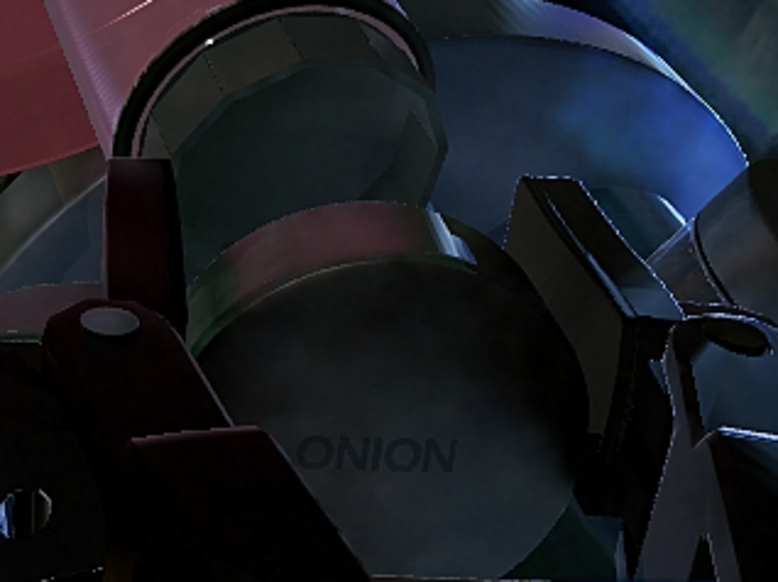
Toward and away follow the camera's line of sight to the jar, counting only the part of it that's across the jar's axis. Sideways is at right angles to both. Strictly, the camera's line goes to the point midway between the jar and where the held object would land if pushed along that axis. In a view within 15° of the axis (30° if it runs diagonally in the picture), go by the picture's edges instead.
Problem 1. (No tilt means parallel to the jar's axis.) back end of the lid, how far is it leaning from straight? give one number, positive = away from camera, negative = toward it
-21°

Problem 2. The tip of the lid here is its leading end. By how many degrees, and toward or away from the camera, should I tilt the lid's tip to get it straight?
21 degrees, toward the camera.

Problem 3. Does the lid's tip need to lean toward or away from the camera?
It needs to lean toward the camera.

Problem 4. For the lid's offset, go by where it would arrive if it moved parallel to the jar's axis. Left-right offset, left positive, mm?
6.0 mm

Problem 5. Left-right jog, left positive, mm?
-6.0 mm

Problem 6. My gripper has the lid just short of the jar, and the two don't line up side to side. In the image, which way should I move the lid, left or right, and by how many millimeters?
Right, 6.0 mm

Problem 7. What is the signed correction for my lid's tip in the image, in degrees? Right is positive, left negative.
-4°

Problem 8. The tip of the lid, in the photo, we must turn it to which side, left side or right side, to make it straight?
left

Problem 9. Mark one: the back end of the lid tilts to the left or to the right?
left
